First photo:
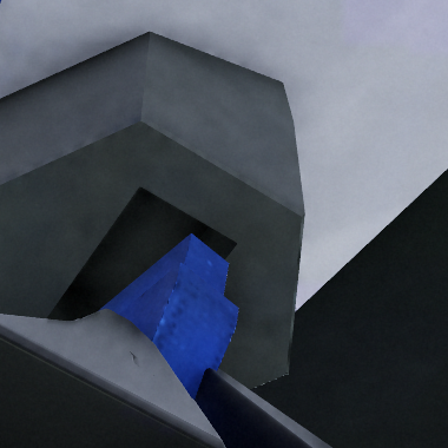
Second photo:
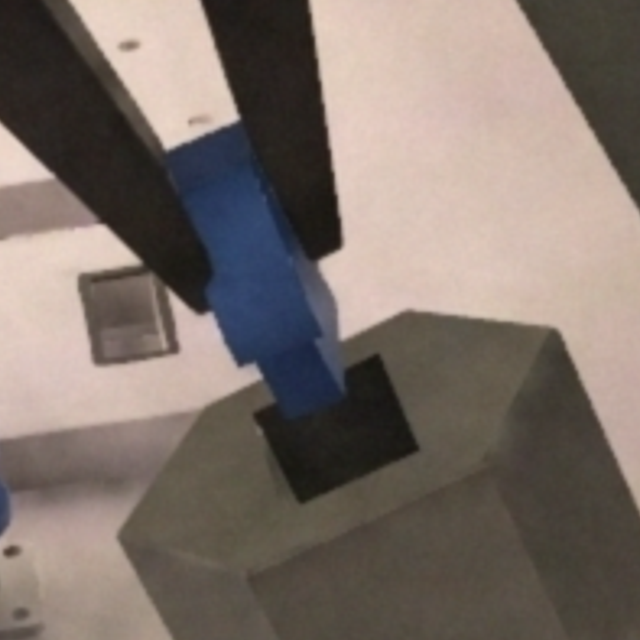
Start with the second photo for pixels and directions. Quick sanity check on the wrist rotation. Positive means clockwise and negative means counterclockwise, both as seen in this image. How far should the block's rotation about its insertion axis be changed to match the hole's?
-10°

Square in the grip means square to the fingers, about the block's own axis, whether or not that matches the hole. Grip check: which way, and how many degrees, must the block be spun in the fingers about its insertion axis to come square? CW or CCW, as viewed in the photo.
CCW 10°

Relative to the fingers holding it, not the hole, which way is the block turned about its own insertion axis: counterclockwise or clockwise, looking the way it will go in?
Clockwise

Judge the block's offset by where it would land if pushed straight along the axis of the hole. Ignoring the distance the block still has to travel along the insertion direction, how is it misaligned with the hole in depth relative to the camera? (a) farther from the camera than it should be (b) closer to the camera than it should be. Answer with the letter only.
a

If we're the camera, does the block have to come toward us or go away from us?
toward us

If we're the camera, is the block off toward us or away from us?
away from us

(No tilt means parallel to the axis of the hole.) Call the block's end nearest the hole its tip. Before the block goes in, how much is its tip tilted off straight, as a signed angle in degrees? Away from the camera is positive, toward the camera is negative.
+10°

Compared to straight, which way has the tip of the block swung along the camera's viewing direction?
Away from the camera

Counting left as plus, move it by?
1 mm

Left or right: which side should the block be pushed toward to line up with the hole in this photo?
left

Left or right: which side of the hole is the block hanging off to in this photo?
right
